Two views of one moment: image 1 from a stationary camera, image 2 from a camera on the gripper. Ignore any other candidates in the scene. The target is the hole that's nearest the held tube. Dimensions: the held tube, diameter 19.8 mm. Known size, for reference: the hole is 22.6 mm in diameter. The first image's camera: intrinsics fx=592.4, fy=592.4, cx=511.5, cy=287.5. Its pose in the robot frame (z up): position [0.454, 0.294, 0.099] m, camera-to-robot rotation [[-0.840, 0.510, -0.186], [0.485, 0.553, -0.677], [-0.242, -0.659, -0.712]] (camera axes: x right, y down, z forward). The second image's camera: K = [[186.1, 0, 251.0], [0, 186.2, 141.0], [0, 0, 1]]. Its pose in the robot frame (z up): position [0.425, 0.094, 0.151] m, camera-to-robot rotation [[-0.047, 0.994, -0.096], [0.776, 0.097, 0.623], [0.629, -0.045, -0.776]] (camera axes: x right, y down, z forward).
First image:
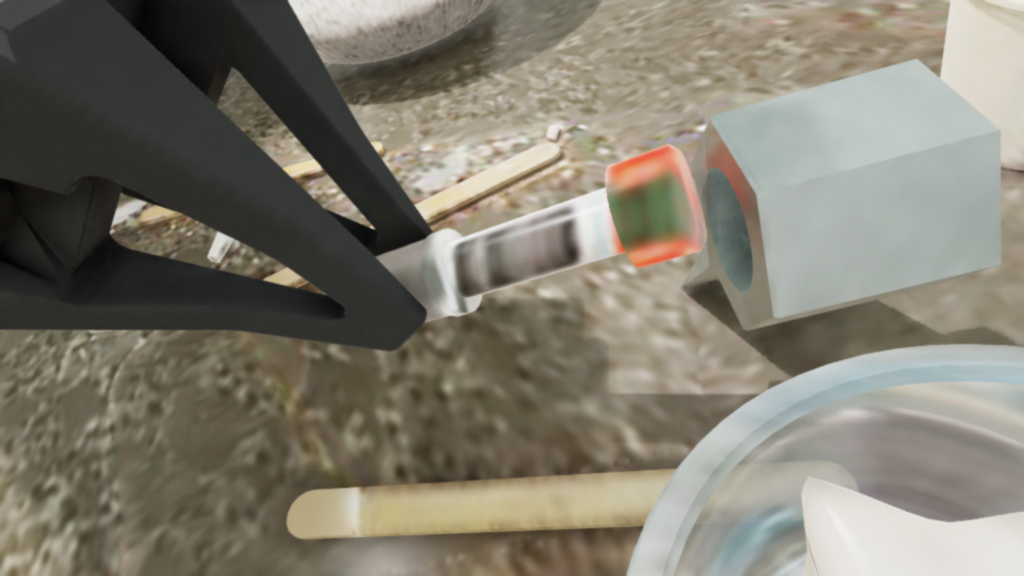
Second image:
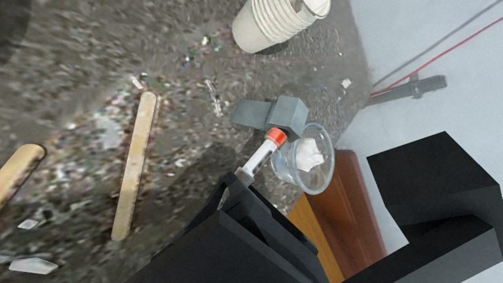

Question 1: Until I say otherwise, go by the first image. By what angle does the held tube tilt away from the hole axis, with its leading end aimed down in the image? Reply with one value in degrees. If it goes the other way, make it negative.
-3
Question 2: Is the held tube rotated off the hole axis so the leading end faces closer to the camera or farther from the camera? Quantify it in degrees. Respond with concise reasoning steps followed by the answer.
If it were straight, the held tube would be seen about 77° from end-on
It's seen about 96° from end-on
Its tail end leans 96 - 77 = 19° farther from the camera, so its leading end points closer to the camera
Answer: 19° closer
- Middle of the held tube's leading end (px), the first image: (692, 195)
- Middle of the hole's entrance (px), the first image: (727, 230)
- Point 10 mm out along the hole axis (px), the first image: (671, 244)
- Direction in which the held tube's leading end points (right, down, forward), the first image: [0.87, -0.26, -0.42]
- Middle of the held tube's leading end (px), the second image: (280, 133)
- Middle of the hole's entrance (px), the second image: (281, 133)
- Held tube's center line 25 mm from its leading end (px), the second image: (264, 152)
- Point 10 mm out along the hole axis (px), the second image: (278, 141)
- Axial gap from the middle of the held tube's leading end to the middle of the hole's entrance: 4.1 mm
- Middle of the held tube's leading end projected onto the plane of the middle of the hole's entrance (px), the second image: (281, 129)
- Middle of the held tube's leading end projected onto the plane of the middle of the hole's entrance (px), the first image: (715, 189)
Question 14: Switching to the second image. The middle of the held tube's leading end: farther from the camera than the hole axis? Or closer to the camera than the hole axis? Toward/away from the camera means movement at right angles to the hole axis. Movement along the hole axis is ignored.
Closer
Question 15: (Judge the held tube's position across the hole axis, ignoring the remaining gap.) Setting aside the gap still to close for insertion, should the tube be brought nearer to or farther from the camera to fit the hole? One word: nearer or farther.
farther
